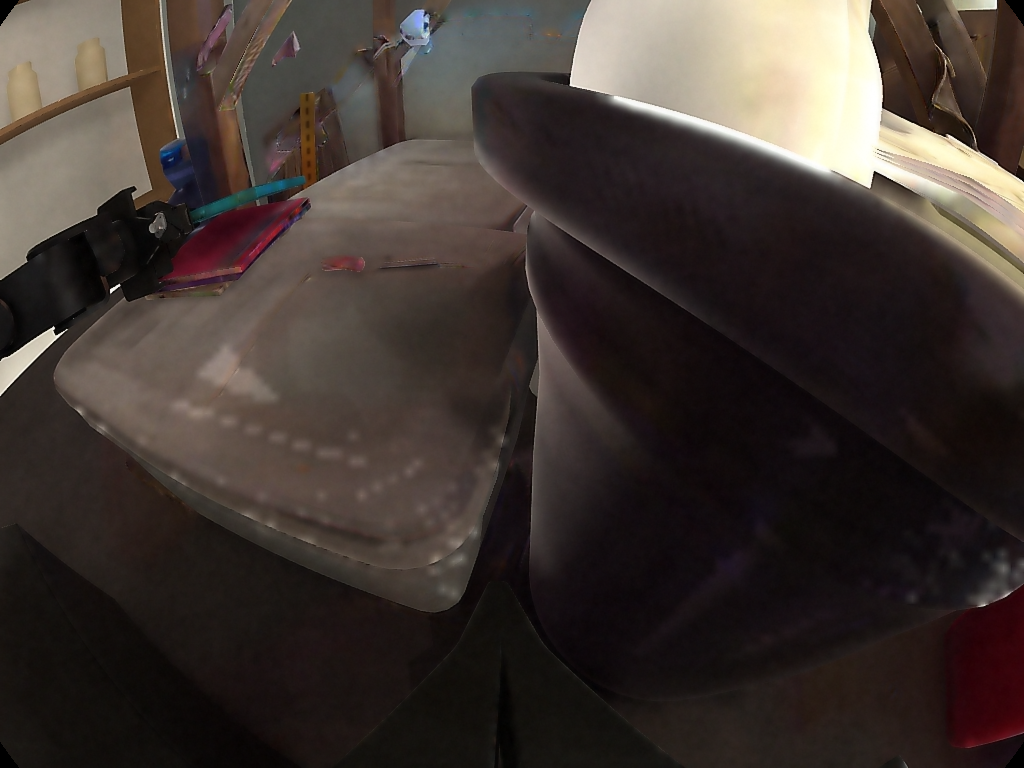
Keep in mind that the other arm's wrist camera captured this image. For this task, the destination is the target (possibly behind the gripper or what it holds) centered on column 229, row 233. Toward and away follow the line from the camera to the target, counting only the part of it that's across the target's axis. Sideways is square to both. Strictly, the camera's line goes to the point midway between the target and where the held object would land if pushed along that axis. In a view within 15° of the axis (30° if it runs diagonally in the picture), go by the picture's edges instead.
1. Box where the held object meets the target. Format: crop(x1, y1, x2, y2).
crop(100, 60, 390, 350)
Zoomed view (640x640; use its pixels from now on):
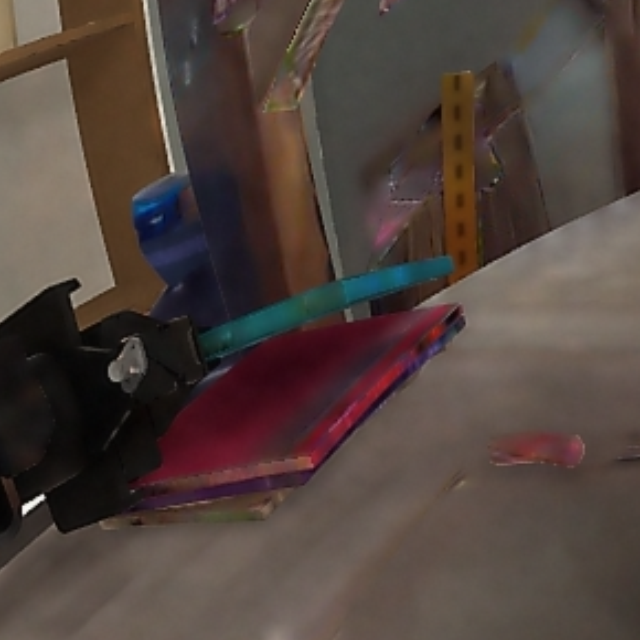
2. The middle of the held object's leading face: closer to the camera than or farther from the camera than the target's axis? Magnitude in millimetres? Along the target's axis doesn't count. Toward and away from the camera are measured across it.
Can't tell exactly from this view: somewhere between 17.0 mm closer and 2.0 mm farther. A closer look or another angle would help.
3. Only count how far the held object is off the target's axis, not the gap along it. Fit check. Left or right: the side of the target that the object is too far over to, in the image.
Right
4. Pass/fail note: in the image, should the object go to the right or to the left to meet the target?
To the left
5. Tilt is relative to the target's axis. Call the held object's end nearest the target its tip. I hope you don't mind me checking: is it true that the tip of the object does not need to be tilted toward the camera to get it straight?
Yes
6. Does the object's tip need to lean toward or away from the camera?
It needs to lean away from the camera.
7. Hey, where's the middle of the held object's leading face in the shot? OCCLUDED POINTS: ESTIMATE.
[278, 333]
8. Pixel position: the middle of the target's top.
[284, 383]
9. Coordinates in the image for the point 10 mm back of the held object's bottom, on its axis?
[273, 316]
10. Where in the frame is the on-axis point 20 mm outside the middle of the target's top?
[276, 352]
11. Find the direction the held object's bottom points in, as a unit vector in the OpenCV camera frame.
[0.13, 0.84, 0.53]
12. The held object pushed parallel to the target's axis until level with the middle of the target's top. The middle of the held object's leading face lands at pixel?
[292, 385]
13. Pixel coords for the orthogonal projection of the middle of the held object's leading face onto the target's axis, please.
[271, 332]
